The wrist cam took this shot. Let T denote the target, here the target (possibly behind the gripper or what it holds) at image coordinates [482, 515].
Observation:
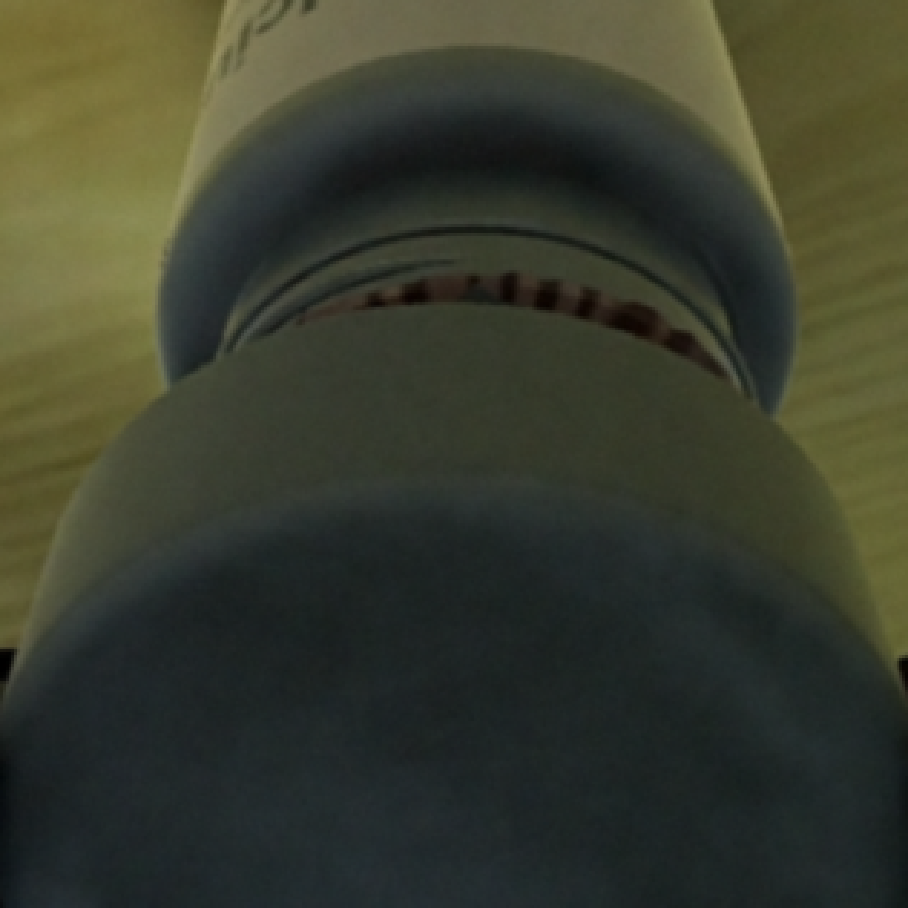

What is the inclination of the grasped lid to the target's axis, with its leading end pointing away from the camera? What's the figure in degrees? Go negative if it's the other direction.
6.6

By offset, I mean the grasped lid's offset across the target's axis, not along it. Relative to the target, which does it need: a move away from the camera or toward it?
away

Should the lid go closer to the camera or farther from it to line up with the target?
Farther
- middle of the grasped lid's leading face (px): [452, 655]
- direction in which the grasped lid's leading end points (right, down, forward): [0.03, -0.44, 0.90]
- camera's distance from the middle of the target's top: 11.4 cm
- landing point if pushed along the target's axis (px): [450, 496]
